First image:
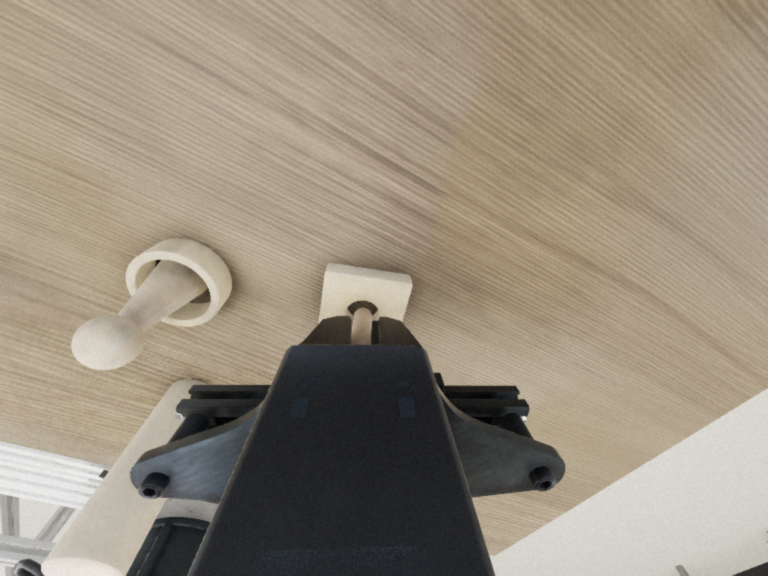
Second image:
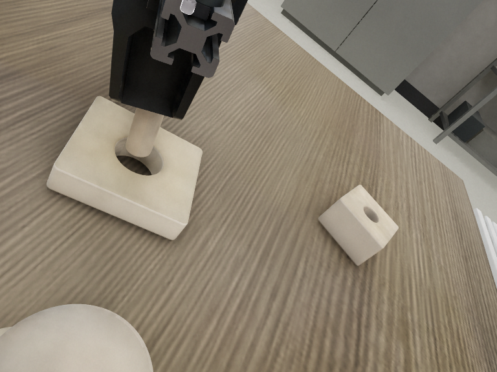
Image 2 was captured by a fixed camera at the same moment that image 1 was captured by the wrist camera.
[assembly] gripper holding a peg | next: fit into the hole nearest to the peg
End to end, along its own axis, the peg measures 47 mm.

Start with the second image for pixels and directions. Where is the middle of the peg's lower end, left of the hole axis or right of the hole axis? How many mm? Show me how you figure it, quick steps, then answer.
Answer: Leading end at [138, 149], hole at [140, 155]
Gap along the axis ≈ 2.0 mm
Pushed straight in, it lands at [135, 153]
Its miss has a component of 4.8 px left
Scale that way ≈ 2.93 px/mm
Offset = 4.8 / 2.93 = 1.6 mm
So: 1.6 mm left
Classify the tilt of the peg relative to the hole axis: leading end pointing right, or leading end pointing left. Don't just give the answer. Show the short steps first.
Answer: Leading end at [138, 149]
10 mm back along its center line: [145, 127]
If it were straight, that would be at [149, 129]
The difference has a component of 4.3 px left
At about 3.1 px/mm, that's 4.3 / 3.1 = 1.4 mm
Its tail end leans asin(1.4 / 10) = 8° that way, so its leading end points right
So: right
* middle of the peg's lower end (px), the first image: [362, 315]
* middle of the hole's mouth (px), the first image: [362, 315]
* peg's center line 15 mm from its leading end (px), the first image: [362, 329]
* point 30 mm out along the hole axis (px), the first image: [360, 355]
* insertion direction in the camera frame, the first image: [-0.03, -0.50, 0.86]
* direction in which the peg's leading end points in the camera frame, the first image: [-0.05, -0.38, 0.93]
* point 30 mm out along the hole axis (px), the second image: [176, 91]
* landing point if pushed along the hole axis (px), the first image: [362, 312]
